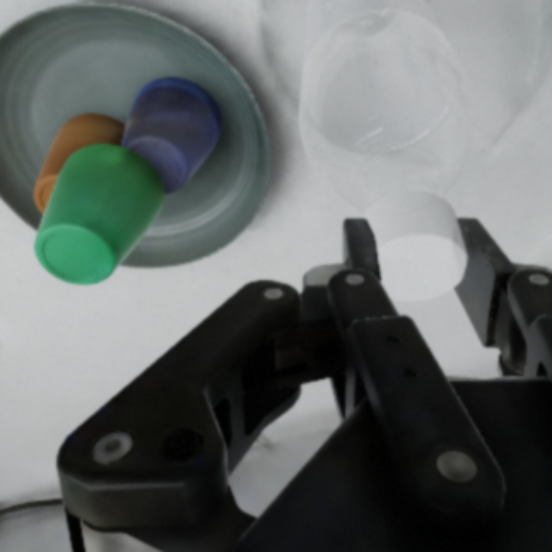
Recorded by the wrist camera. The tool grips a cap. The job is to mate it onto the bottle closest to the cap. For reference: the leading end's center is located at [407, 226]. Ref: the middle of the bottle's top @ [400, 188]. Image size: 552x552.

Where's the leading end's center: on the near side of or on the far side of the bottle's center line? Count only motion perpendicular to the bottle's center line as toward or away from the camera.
Far side

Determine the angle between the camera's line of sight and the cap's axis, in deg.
46 degrees

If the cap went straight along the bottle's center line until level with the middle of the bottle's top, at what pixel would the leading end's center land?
[400, 192]

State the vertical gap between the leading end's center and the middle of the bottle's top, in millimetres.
18.8 mm

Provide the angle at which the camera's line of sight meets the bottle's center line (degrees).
34 degrees

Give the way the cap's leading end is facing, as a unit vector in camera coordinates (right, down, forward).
[0.00, -0.65, 0.76]

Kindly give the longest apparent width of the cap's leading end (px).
97 px

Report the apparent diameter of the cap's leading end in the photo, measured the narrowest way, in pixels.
67 px

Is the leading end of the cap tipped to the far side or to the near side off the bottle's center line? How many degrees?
Near side, 8 degrees

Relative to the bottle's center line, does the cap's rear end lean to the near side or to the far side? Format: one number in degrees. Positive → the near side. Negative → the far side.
-8
